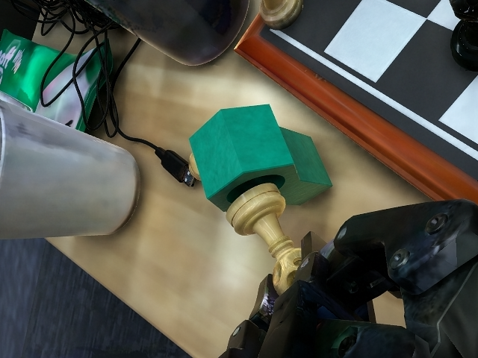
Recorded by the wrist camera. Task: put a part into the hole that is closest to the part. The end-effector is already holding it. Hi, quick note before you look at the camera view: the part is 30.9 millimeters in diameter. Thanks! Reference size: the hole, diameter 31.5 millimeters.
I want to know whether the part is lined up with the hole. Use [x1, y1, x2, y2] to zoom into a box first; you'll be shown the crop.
[160, 180, 330, 350]
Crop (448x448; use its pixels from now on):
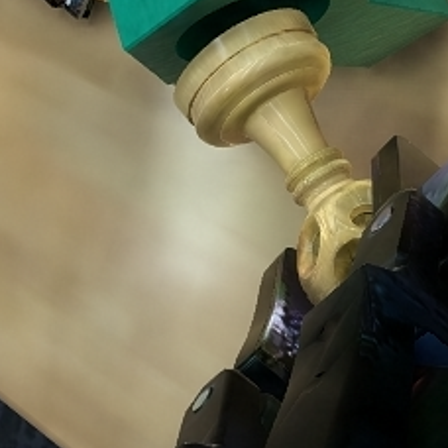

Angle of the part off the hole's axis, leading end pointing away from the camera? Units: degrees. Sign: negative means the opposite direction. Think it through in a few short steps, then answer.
If it were straight, the part would be seen about 71° from end-on
It's seen about 65° from end-on
Its back end leans 71 - 65 = 6° nearer to the camera, so its leading end points further from the camera
Answer: 6

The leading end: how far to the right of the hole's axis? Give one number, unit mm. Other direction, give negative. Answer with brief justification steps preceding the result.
Leading end at (242, 62), hole at (253, 27)
Gap along the axis ≈ 5.1 mm
Pushed straight in, it lands at (234, 39)
Its miss has a component of 21.9 px to the left
Scale that way ≈ 5.11 px/mm
Offset = 21.9 / 5.11 = 4.3 mm
Answer: -4.3

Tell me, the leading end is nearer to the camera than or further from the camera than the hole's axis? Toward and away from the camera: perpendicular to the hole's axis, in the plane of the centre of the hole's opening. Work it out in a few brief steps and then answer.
Leading end at (242, 62), hole at (253, 27)
Gap along the axis ≈ 5.1 mm
Pushed straight in, it lands at (234, 39)
Its miss has a component of 5.5 px further from the camera
Scale that way ≈ 1.78 px/mm
Offset = 5.5 / 1.78 = 3.1 mm
Answer: further

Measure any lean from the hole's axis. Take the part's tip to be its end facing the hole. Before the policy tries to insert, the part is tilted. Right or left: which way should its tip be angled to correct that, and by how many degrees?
Right, 14 degrees
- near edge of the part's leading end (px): (227, 30)
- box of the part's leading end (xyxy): [173, 8, 308, 113]
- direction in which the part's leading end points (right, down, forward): [-0.50, -0.72, 0.48]
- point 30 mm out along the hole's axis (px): (305, 172)
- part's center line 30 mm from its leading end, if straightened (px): (293, 209)
